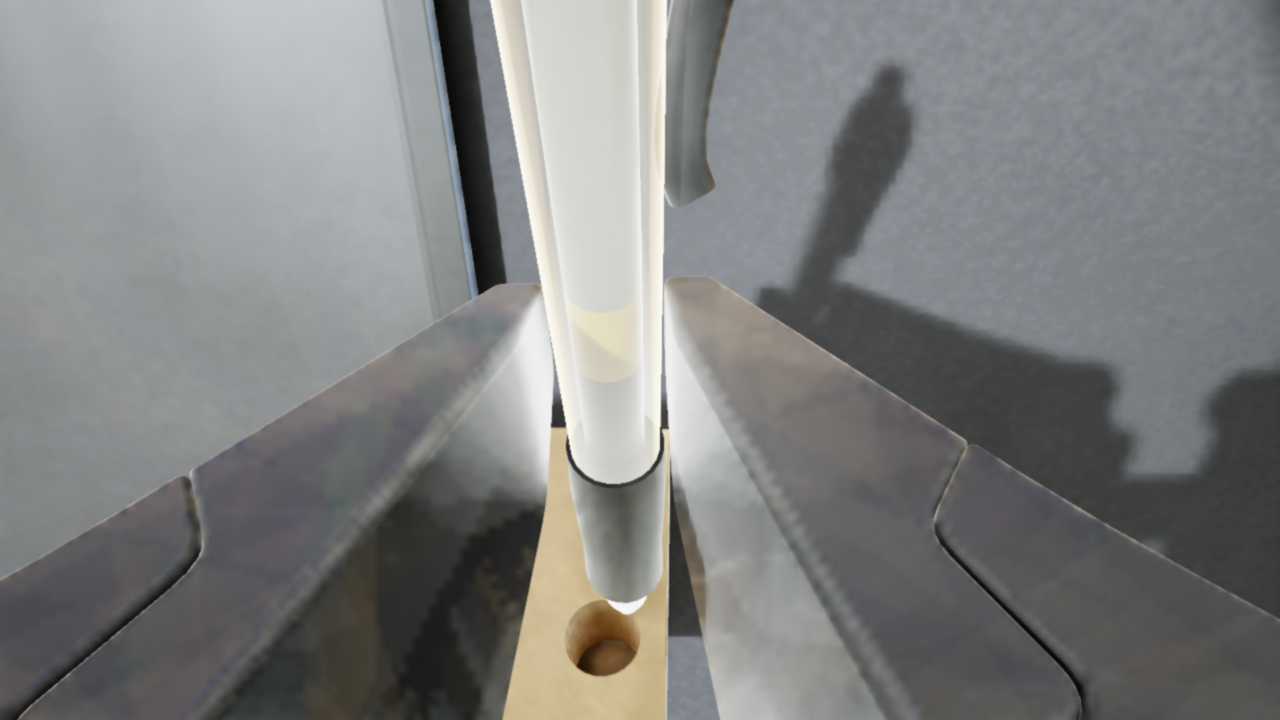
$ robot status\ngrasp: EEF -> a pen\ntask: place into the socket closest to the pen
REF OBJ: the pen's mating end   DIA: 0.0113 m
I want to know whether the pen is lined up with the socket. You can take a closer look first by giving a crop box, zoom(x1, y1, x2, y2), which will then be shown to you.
zoom(500, 420, 800, 720)
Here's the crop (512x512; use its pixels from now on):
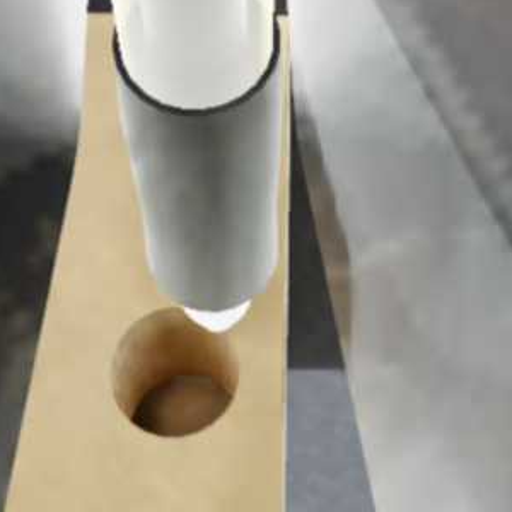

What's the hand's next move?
Swing the pen's rear end 4 degrees to the far side, pivoting on its leading end. Move the pen 5.0 mm left and 2.7 mm to the near side. Then slide it straight in.
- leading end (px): [217, 312]
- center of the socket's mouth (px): [174, 370]
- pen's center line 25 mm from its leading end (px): [209, 216]
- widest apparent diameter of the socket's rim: 133 px
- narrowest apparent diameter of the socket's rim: 127 px
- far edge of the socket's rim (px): [166, 307]
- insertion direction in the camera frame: [0.03, 0.62, 0.79]
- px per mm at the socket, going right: 10.1
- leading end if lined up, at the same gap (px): [170, 348]
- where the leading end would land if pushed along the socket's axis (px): [220, 335]
